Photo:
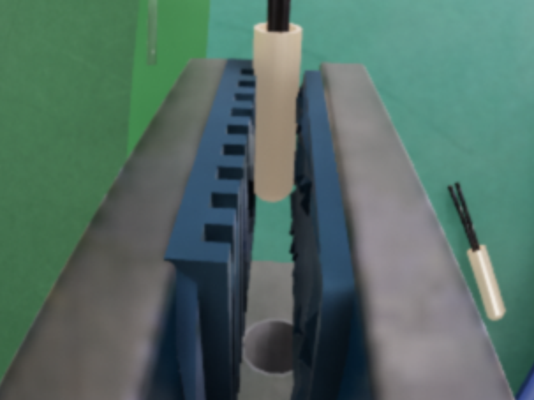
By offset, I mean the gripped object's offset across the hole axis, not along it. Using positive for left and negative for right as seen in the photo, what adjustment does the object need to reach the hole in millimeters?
-2.3 mm

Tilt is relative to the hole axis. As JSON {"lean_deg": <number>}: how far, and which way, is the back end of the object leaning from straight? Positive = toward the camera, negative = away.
{"lean_deg": -6}

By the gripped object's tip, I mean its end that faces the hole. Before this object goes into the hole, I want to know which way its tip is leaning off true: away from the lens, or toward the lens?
Toward the lens

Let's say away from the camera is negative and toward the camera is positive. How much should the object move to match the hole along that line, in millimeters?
+2.2 mm

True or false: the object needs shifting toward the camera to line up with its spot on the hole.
True

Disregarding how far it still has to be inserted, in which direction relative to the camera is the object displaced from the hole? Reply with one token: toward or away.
away
